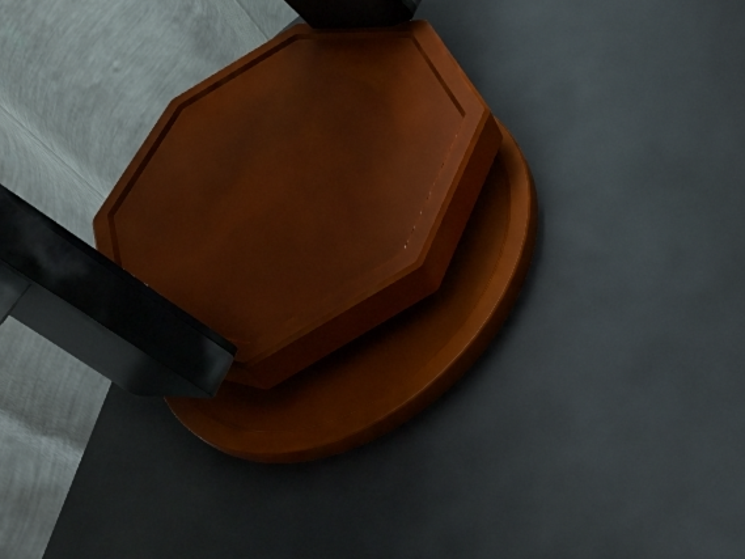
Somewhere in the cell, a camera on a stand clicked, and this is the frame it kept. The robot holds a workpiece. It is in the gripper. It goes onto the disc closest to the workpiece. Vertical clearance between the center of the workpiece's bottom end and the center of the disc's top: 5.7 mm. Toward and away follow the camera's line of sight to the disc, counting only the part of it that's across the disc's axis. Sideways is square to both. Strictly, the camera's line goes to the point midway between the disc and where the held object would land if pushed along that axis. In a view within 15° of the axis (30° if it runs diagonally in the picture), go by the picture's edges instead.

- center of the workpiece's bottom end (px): (296, 195)
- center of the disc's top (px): (328, 250)
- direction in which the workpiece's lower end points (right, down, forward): [0.40, 0.60, 0.69]
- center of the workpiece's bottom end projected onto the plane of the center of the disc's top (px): (314, 216)
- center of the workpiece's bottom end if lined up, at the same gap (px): (308, 229)
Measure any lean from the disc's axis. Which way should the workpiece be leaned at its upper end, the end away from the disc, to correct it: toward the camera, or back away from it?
Back away from it
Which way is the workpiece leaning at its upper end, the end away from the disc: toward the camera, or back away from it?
Toward the camera
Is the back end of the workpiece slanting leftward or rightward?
It slants rightward.
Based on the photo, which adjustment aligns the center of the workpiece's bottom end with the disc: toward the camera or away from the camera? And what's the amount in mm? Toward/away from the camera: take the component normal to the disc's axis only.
toward, 9 mm
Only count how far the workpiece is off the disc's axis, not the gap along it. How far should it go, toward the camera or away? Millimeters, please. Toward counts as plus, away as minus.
+9 mm
